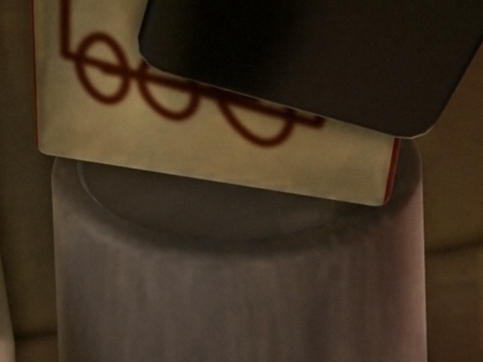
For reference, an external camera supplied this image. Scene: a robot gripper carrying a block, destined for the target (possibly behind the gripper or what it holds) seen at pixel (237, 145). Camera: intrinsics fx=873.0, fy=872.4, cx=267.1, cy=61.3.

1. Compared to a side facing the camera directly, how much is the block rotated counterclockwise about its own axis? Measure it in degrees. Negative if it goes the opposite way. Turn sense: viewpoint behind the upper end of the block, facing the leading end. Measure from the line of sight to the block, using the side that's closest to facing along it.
-8
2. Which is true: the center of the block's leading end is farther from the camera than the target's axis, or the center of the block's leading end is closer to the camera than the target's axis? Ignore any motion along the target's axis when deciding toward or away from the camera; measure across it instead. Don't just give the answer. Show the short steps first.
Leading end at [238, 102], target at [237, 145]
Gap along the axis ≈ 5.7 mm
Pushed straight on, it lands at [240, 152]
Its miss has a component of 7.6 px closer to the camera
Scale that way ≈ 4.91 px/mm
Offset = 7.6 / 4.91 = 1.5 mm
Answer: closer
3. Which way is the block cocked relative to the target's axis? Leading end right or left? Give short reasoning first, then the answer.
Leading end at [238, 102]
10 mm back along its center line: [246, 8]
If it were straight, that would be at [236, 6]
The difference has a component of 10.5 px right
At about 10.75 px/mm, that's 10.5 / 10.75 = 1.0 mm
Its upper end leans asin(1.0 / 10) = 6° that way, so its leading end points left
Answer: left
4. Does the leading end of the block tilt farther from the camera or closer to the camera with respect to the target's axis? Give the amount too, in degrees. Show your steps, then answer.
If it were straight, the block would be seen about 63° from end-on
It's seen about 61° from end-on
Its upper end leans 63 - 61 = 2° closer to the camera, so its leading end points farther from the camera
Answer: 2 deg farther
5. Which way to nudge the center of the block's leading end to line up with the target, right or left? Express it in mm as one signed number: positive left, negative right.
0.2
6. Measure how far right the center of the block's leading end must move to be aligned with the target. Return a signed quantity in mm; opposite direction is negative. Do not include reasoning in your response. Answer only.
-0.2
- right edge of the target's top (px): [420, 139]
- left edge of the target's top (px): [52, 151]
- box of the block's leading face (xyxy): [31, 22, 395, 214]
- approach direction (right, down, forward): [0.01, 0.91, 0.41]
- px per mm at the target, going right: 9.8
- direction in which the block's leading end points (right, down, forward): [-0.09, 0.90, 0.44]
